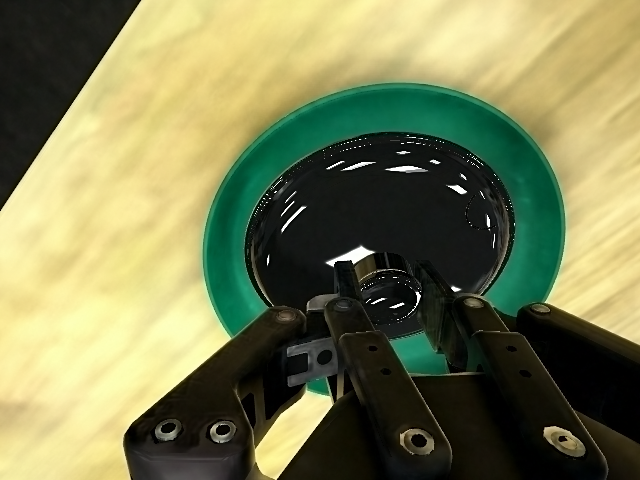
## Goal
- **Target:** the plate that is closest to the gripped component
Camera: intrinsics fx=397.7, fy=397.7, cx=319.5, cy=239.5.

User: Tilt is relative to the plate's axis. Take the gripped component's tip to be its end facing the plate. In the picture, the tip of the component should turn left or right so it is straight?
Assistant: left
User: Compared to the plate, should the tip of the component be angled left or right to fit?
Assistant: Left.
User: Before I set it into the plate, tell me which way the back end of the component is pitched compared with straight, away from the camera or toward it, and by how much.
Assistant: Away from the camera by 11°
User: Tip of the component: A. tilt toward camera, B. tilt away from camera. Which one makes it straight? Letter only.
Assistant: B
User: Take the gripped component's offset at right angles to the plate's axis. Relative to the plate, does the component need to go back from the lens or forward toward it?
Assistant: Back from the lens, 21 mm.
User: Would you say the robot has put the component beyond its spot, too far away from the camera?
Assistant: No
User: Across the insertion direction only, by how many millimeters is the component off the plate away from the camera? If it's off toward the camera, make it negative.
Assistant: -21 mm
